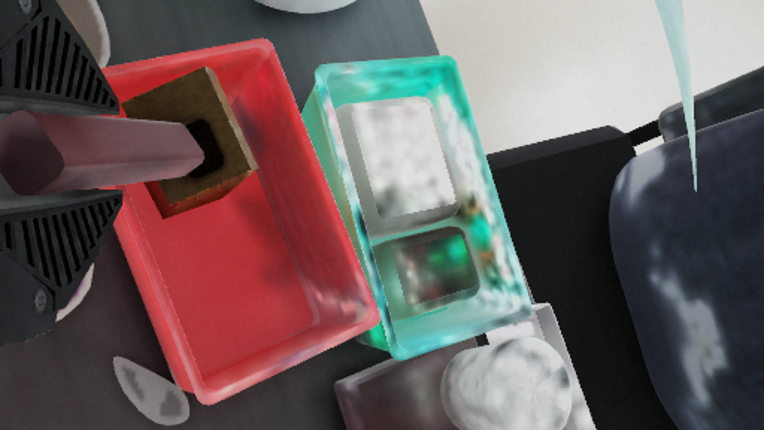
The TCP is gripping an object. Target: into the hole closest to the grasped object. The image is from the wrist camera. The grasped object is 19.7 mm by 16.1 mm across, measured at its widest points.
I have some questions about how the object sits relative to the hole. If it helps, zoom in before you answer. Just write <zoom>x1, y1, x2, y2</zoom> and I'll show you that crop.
<zoom>100, 60, 250, 210</zoom>
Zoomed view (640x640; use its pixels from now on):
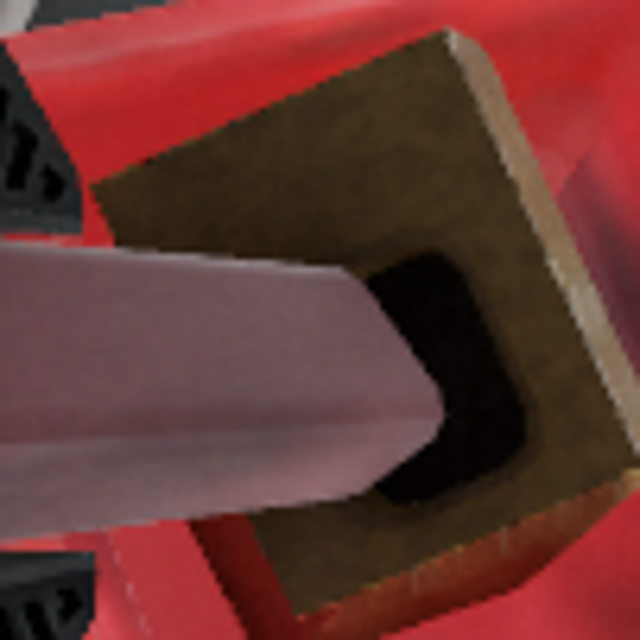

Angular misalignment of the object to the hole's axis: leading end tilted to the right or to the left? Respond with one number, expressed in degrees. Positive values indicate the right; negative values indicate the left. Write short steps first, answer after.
Leading end at (336, 384)
50 mm back along its center line: (115, 389)
If it were straight, that would be at (183, 395)
The difference has a component of 69.0 px to the left
At about 12.58 px/mm, that's 69.0 / 12.58 = 5.5 mm
Its back end leans asin(5.5 / 50) = 6° that way, so its leading end points to the right
Answer: +6

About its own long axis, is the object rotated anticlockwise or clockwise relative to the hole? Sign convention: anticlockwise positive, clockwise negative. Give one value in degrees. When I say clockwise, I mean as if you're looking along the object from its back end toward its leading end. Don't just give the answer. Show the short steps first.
Across its leading end, its midline runs from (276, 300) to (395, 467)
Matched to the hole, that would run from (293, 290) to (378, 477)
So it's rolled about 12° anticlockwise
Answer: +12
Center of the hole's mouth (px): (401, 380)
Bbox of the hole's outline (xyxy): [275, 246, 526, 512]
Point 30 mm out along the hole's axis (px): (325, 385)
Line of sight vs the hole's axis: 13°
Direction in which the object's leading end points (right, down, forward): [0.07, -0.10, 0.99]
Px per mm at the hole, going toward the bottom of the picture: 10.2

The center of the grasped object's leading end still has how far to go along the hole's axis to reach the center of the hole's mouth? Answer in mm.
Hard to tell from nearly end-on: about 0 to 14 mm. A look from the side would settle it.
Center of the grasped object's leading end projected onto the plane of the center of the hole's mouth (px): (342, 383)
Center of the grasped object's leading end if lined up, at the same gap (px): (395, 380)
